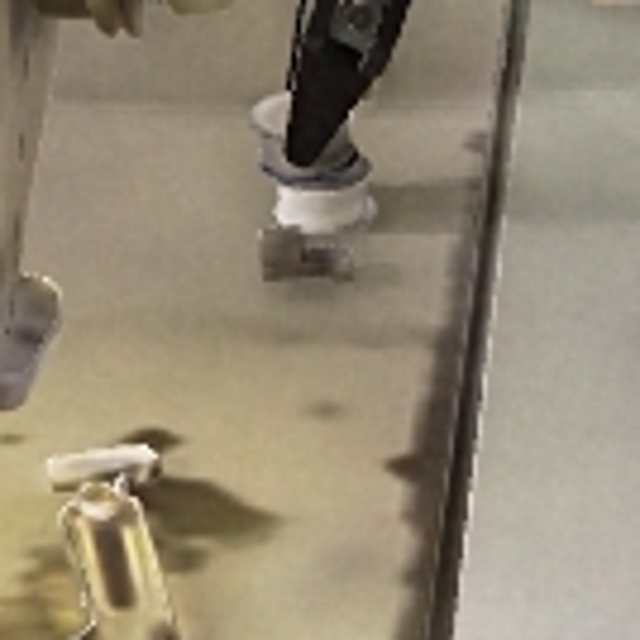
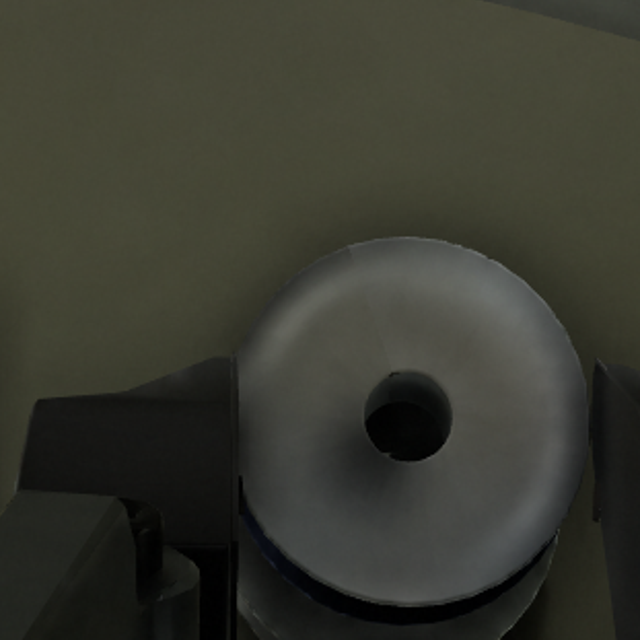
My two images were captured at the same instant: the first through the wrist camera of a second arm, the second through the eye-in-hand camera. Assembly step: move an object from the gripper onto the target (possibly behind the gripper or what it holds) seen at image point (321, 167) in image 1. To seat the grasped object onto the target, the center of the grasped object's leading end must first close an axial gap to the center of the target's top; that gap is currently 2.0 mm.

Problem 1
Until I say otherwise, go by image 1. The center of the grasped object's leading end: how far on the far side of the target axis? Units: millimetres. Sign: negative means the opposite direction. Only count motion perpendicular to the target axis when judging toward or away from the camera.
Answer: 1
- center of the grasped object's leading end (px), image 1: [307, 158]
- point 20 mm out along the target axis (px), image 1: [312, 82]
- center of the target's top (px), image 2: [387, 496]
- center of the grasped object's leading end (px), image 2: [401, 445]
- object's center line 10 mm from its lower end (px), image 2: [408, 418]
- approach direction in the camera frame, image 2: [-0.03, 0.39, 0.92]
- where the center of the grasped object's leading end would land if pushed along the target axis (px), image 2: [399, 449]
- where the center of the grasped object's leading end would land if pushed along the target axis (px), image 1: [308, 166]

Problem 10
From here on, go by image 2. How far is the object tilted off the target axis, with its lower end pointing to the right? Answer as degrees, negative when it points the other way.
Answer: 1
